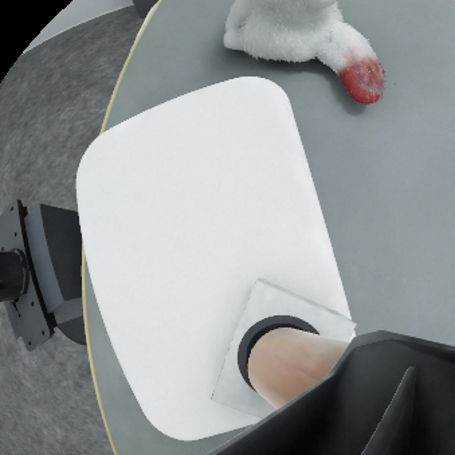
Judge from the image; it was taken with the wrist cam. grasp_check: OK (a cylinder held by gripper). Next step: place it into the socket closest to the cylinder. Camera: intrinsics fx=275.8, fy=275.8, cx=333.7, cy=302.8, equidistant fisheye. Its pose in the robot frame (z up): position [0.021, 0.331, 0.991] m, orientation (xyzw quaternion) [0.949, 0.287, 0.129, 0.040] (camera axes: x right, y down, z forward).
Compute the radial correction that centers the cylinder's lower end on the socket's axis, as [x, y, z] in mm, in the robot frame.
[0.0, -0.5, 0.0]
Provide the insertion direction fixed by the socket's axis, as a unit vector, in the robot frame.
[0.00, 0.00, -1.00]
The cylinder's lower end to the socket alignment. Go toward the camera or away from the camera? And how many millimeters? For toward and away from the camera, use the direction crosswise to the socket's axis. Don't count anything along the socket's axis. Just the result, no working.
Away, 0.4 mm
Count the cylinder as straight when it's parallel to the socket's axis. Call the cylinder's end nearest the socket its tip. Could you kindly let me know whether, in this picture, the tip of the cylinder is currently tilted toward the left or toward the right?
The tip is tilted toward the left.
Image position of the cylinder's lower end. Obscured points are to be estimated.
(283, 365)
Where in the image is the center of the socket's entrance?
(282, 359)
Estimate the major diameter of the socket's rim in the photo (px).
74 px
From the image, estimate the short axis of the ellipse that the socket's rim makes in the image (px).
69 px
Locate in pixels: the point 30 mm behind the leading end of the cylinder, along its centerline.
(310, 379)
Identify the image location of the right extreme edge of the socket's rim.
(319, 355)
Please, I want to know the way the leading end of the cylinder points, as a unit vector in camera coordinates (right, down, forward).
[-0.58, -0.04, 0.81]
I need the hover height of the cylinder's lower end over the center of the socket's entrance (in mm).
10.5 mm
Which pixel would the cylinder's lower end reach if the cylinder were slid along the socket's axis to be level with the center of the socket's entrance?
(282, 358)
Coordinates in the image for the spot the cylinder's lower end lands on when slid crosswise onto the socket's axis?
(283, 365)
